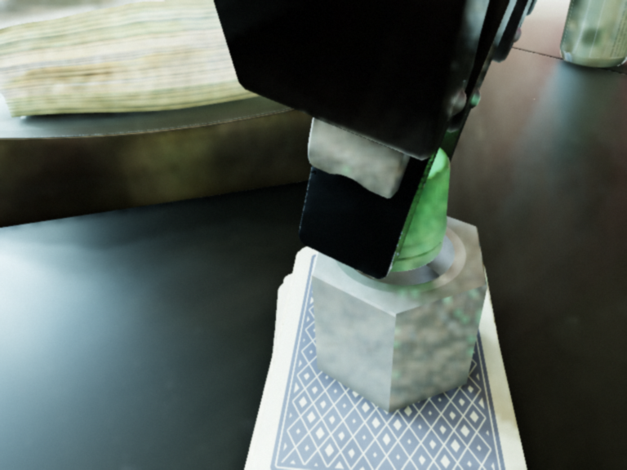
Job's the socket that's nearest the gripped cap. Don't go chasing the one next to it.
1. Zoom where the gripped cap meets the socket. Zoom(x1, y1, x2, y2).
zoom(290, 130, 520, 360)
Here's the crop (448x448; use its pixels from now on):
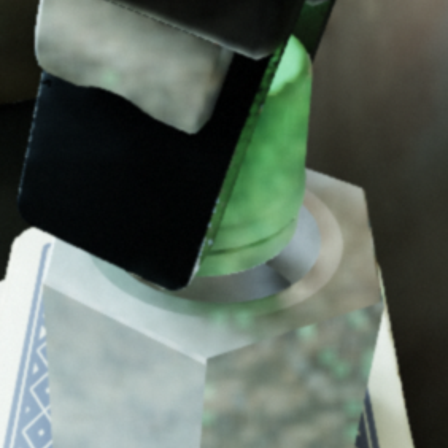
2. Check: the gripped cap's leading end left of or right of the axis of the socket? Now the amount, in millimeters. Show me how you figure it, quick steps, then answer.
Bottom at [195, 214], socket at [211, 231]
Gap along the axis ≈ 1.3 mm
Pushed straight in, it lands at [195, 222]
Its miss has a component of 16.4 px left
Scale that way ≈ 8.02 px/mm
Offset = 16.4 / 8.02 = 2.0 mm
=> left, 2.0 mm
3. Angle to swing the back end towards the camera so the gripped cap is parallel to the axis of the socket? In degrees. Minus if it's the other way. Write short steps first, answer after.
Bottom at [195, 214]
10 mm back along its center line: [197, 147]
If it were straight, that would be at [199, 148]
The difference has a component of 0.6 px away from the camera
At about 4.56 px/mm, that's 0.6 / 4.56 = 0.1 mm
Its back end leans asin(0.1 / 10) = 1° that way, so its bottom points towards the camera
=> 1
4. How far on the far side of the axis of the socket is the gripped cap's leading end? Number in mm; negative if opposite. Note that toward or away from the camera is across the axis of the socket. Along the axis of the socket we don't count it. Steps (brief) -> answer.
Bottom at [195, 214], socket at [211, 231]
Gap along the axis ≈ 1.3 mm
Pushed straight in, it lands at [195, 222]
Its miss has a component of 7.4 px away from the camera
Scale that way ≈ 4.84 px/mm
Offset = 7.4 / 4.84 = 1.5 mm
=> 1.5
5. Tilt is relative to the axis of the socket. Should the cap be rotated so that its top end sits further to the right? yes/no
yes
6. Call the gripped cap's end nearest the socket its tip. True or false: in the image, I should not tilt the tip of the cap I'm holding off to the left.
False
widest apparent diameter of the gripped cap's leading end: 200 px
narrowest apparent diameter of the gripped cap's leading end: 117 px
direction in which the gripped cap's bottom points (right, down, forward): [0.07, 0.81, 0.58]
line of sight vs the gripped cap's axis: 54°
